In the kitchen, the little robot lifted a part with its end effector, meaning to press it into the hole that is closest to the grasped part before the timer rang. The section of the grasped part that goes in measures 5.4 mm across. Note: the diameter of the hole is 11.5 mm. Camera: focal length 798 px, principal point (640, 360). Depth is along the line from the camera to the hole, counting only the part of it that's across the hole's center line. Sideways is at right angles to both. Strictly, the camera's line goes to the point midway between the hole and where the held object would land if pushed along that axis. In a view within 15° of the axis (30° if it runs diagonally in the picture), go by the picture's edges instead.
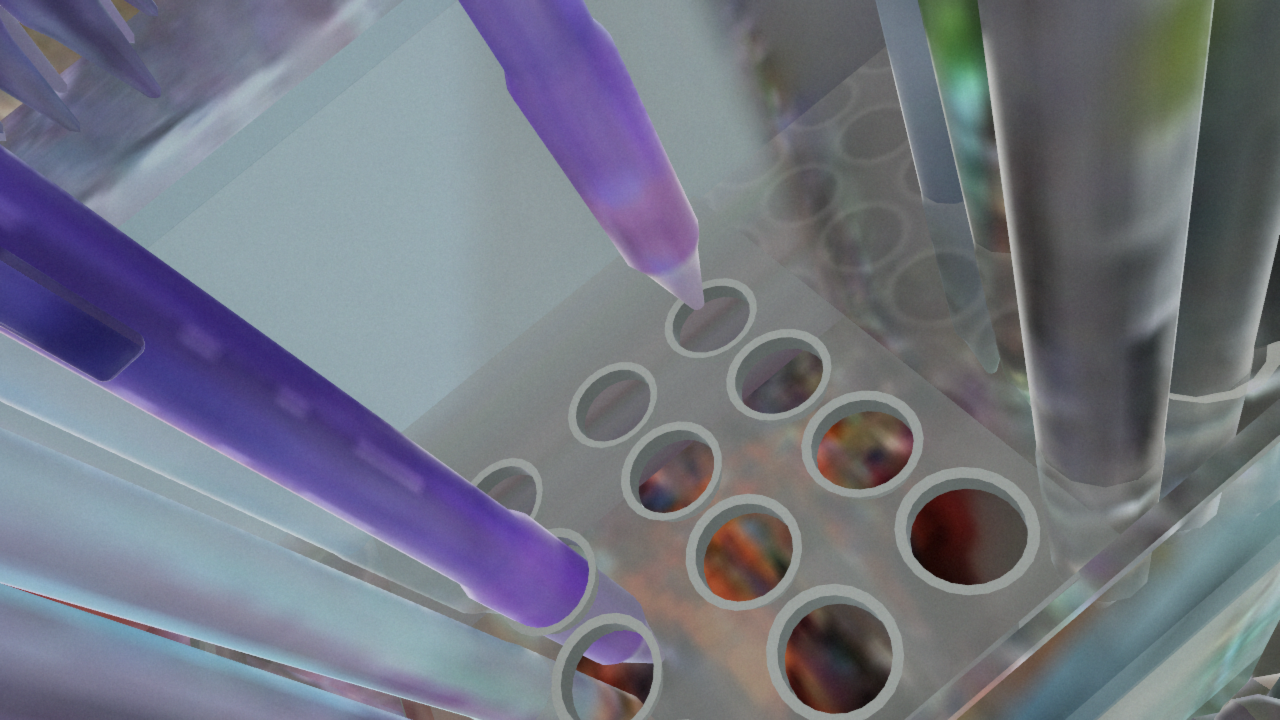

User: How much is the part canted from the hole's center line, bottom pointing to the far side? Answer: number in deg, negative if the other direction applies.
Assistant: +5

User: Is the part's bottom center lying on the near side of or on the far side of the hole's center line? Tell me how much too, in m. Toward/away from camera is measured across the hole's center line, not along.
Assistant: Far side, 0.0015 m

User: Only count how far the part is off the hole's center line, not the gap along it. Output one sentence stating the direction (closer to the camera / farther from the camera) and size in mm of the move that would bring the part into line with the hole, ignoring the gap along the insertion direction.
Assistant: Move it 1.5 mm closer to the camera.

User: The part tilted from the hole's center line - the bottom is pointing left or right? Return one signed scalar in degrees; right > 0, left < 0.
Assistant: -1

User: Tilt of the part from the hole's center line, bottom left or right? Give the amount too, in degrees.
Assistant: Left, 1°

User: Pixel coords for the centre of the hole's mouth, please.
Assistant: (709, 317)

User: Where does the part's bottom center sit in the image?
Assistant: (699, 307)

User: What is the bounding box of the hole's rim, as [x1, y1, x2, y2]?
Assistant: [671, 284, 749, 351]

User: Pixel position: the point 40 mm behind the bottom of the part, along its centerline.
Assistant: (575, 93)

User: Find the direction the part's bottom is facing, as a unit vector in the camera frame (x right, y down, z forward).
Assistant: [0.37, 0.49, 0.79]

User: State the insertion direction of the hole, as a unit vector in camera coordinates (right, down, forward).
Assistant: [0.42, 0.55, 0.72]

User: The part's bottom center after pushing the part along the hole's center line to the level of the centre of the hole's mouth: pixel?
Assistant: (702, 312)

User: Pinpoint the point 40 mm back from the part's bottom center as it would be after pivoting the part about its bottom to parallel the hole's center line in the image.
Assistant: (559, 79)

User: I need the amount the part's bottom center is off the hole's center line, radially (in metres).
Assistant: 0.0016 m
